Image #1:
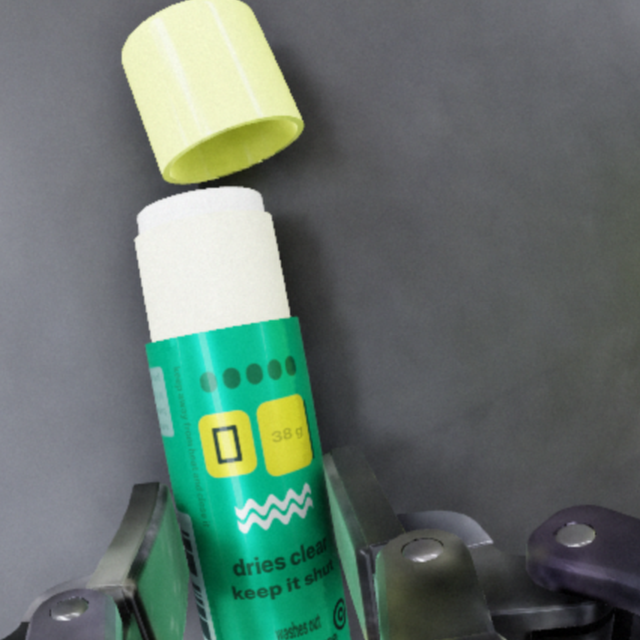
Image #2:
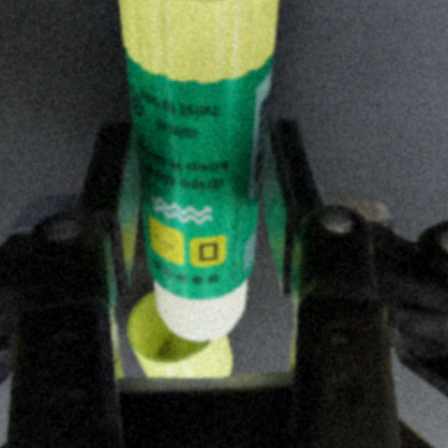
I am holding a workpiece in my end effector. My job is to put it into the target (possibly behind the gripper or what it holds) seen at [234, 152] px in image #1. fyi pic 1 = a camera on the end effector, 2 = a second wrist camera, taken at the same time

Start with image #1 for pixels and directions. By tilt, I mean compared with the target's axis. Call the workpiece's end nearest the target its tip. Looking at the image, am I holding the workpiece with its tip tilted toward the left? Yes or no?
No
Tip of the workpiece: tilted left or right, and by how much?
Right by 10°
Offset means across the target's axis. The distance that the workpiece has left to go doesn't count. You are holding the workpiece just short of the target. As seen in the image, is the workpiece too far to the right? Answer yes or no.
No
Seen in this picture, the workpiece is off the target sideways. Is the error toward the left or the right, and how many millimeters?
Toward the left, 10.4 mm
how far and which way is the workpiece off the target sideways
10.4 mm left
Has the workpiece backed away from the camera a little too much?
No
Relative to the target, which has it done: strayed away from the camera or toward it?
toward
